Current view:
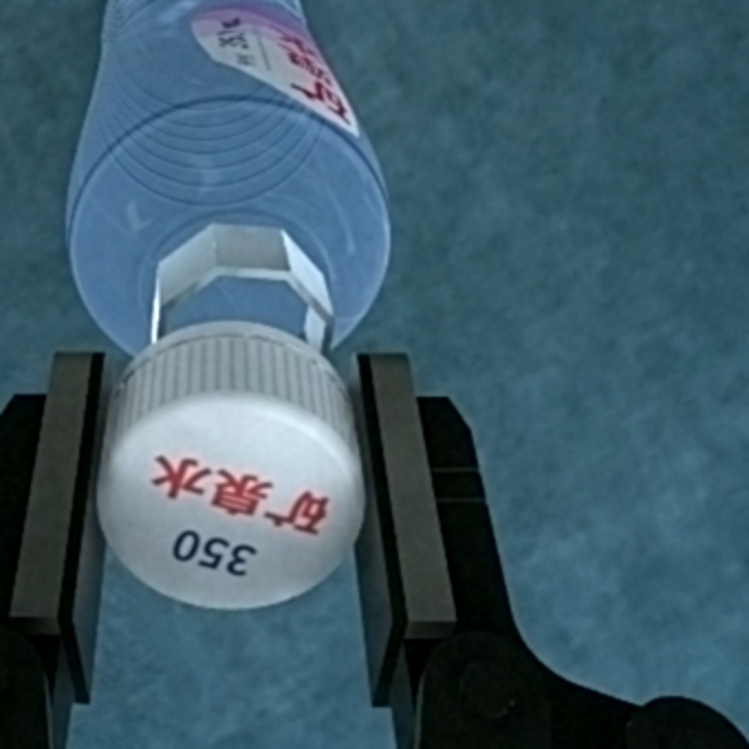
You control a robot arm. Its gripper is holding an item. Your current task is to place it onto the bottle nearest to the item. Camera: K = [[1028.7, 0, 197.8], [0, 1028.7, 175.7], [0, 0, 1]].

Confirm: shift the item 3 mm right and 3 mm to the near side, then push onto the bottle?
Not yet. Swing the item's back end 3 degrees right, pivoting on its leading end. Then make that move, and push it straight on.

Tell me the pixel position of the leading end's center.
(229, 425)

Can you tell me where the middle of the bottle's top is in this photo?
(243, 345)

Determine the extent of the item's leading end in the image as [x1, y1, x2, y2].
[107, 319, 352, 522]

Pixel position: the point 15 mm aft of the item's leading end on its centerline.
(230, 501)

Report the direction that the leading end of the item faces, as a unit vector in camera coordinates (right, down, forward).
[0.02, -0.39, 0.92]

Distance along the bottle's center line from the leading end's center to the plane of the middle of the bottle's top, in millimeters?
14 mm

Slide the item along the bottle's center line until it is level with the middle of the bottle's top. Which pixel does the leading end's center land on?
(224, 365)

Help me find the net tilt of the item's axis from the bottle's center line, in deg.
3 degrees
